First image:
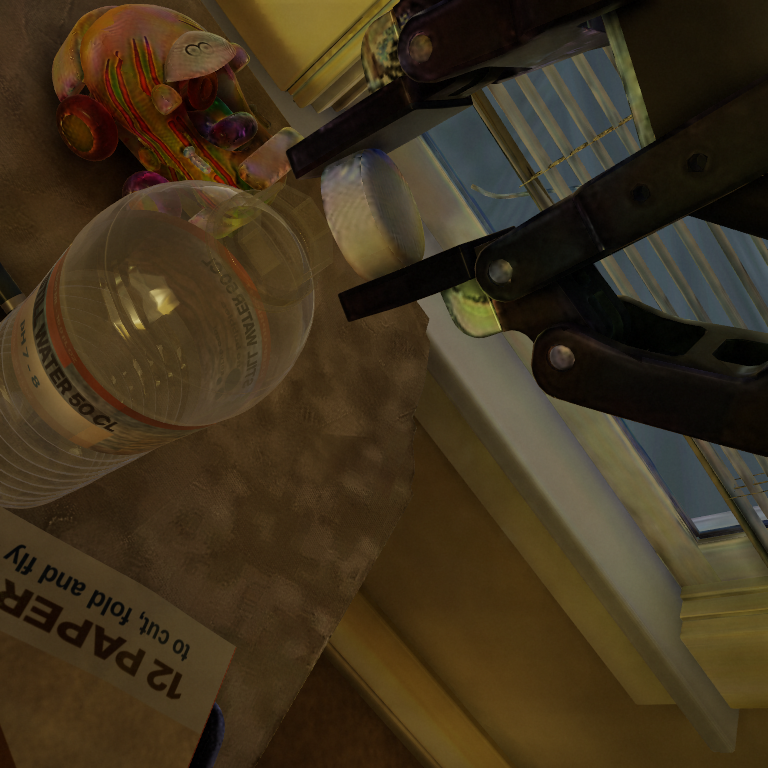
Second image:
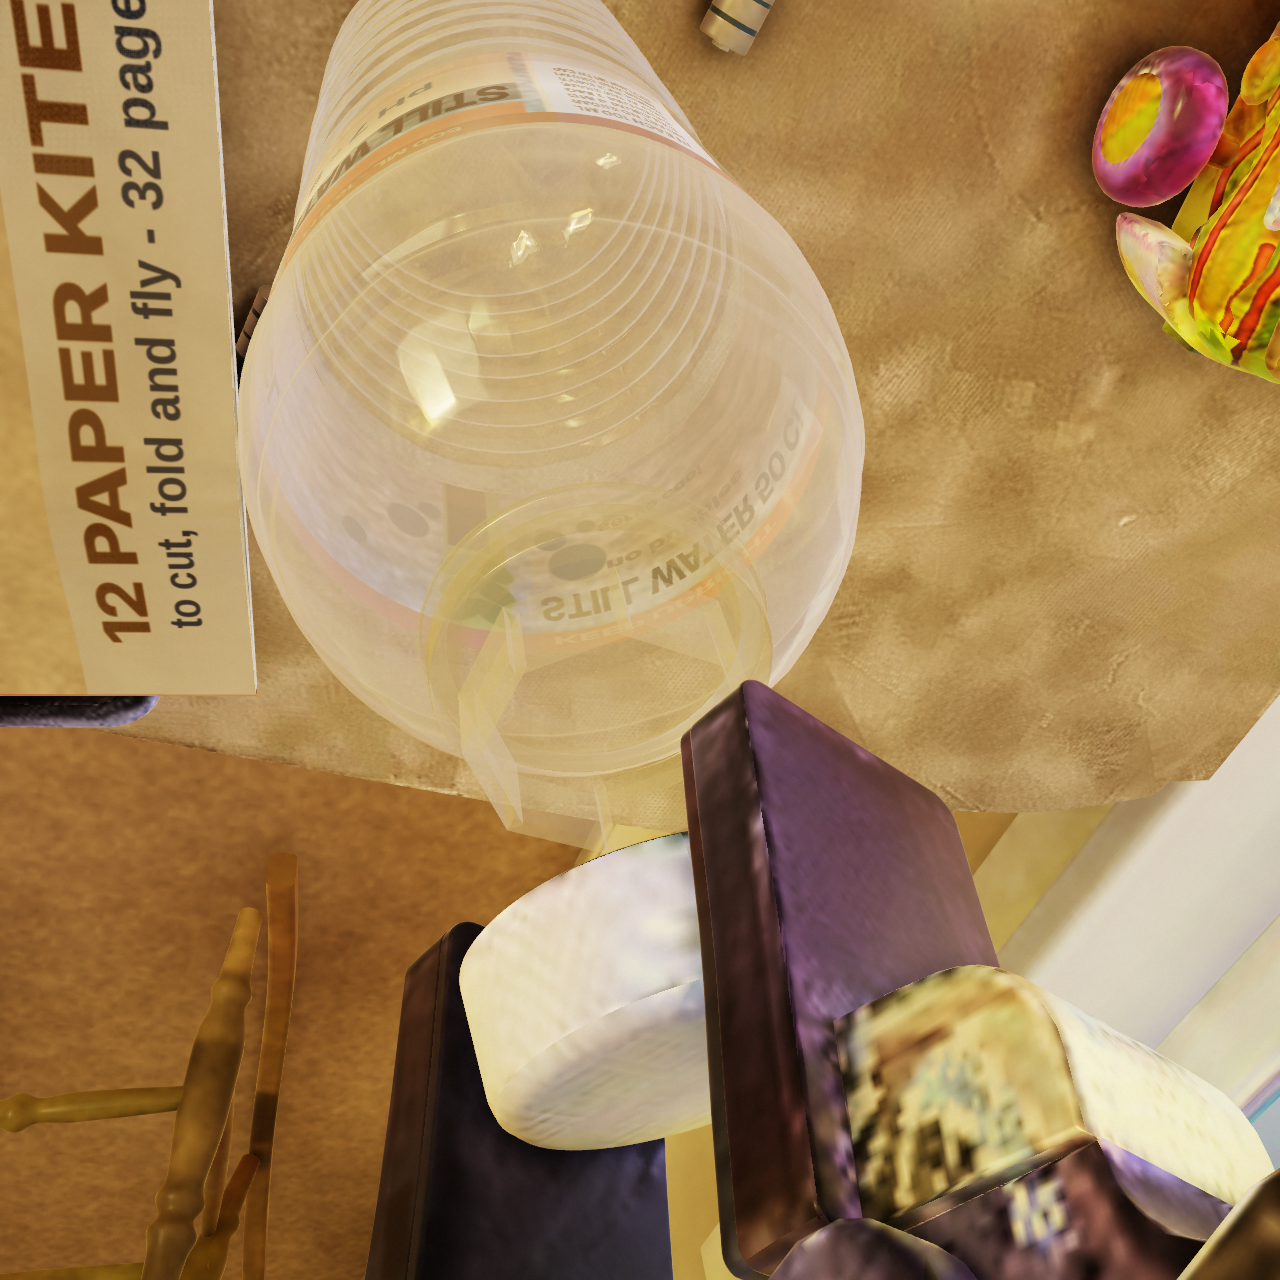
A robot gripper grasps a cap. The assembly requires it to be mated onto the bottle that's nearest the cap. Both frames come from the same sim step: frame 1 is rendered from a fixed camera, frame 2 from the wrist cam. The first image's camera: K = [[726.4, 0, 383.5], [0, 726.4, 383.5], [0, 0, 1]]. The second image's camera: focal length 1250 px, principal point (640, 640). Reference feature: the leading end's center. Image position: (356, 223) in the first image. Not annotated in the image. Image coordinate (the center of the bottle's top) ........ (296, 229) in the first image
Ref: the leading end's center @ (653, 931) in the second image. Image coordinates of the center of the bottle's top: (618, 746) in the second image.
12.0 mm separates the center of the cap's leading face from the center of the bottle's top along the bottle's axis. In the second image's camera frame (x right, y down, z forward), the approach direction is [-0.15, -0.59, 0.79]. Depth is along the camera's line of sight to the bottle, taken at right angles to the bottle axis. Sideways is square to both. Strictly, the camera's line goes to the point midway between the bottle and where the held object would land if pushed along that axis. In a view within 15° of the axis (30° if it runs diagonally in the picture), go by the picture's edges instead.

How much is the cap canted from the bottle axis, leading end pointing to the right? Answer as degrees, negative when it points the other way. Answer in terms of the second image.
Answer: -6

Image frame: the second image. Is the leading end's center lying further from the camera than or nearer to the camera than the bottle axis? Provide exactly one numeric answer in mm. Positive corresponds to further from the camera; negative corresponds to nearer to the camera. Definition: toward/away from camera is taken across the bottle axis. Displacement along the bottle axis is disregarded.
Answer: 7.9

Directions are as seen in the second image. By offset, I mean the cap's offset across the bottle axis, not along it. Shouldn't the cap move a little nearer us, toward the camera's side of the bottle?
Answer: Yes

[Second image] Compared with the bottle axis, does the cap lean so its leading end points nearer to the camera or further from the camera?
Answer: nearer
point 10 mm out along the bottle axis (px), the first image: (323, 209)
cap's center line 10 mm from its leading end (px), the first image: (394, 207)
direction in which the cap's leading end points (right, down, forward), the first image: [-0.86, 0.27, 0.42]
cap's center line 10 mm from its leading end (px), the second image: (695, 1061)
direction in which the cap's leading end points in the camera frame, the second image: [-0.28, -0.76, 0.59]
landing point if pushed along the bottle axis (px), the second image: (629, 817)
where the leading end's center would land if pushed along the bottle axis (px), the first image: (322, 246)

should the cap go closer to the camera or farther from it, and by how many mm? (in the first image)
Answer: closer to the camera, 4.2 mm

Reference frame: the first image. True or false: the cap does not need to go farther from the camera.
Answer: True
